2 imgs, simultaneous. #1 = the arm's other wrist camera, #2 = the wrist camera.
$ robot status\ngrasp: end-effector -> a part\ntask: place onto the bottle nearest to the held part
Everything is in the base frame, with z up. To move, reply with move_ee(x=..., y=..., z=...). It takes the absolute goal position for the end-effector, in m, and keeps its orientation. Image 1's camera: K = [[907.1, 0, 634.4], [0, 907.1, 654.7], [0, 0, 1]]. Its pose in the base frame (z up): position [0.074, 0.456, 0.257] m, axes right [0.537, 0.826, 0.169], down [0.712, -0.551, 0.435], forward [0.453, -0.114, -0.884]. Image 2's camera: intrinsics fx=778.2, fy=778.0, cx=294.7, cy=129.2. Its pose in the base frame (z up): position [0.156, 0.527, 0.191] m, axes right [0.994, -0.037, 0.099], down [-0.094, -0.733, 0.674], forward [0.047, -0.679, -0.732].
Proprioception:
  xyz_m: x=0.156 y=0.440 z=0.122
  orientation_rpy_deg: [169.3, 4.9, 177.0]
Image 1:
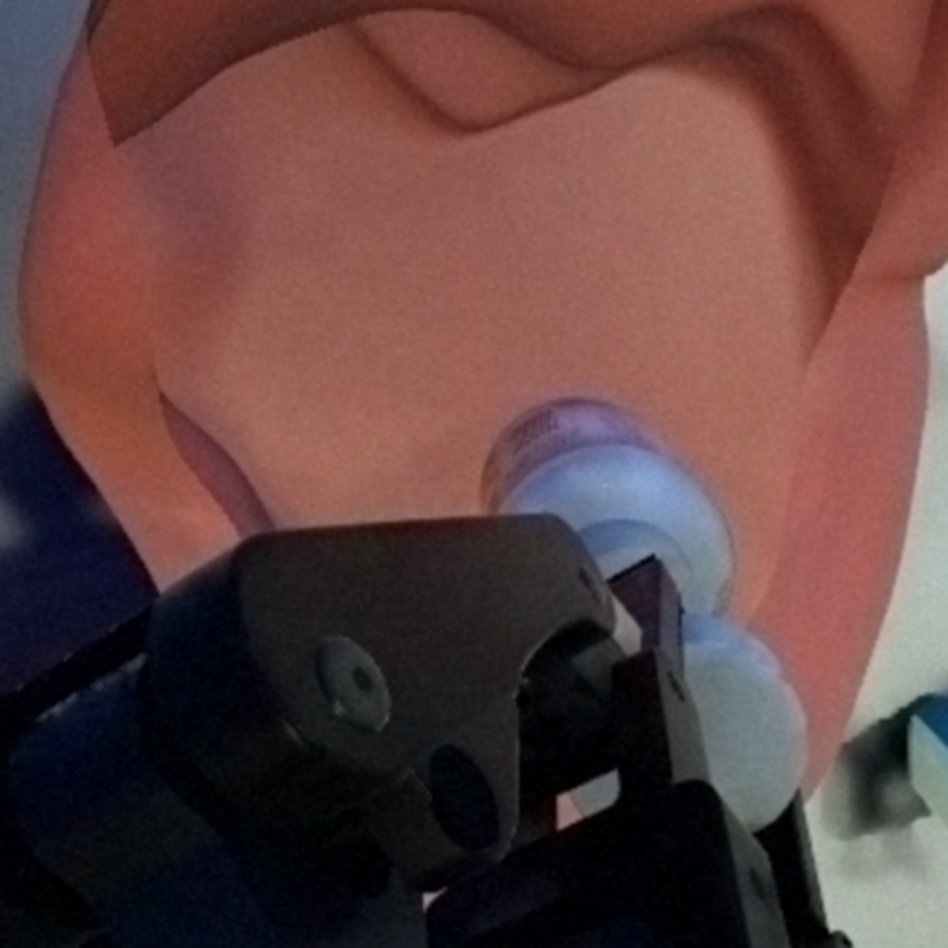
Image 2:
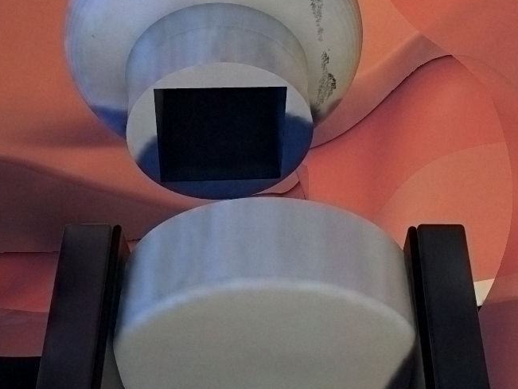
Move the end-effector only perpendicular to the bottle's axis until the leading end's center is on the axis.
move_ee(x=0.150, y=0.440, z=0.122)
